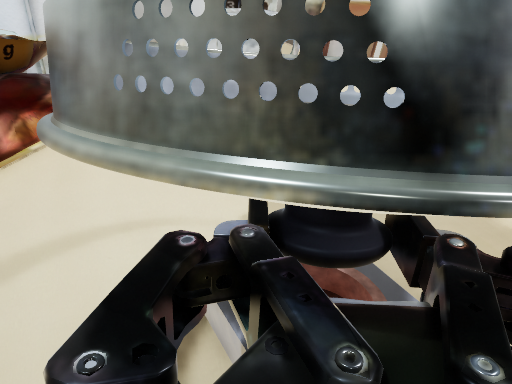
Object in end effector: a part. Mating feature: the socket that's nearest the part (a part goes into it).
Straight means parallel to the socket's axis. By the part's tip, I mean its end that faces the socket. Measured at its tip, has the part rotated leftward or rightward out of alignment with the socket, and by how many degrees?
Rightward, 3.4°
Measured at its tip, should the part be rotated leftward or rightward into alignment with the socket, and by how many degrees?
Leftward, 3.4°
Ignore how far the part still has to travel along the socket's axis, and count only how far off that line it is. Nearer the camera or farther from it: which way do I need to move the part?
Farther from it.
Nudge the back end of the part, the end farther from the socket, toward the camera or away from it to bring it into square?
Toward the camera
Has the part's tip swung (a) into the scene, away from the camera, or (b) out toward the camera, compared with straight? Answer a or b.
b
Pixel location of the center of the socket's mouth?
[315, 302]
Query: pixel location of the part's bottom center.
[324, 245]
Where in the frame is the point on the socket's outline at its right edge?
[377, 316]
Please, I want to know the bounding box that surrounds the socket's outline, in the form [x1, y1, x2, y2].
[255, 263, 377, 354]
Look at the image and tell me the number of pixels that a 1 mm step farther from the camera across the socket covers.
1.5
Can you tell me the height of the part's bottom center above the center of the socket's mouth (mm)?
36.6 mm
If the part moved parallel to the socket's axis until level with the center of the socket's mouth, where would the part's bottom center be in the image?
[314, 306]
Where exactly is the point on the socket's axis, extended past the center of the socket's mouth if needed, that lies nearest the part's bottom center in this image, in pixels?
[325, 242]
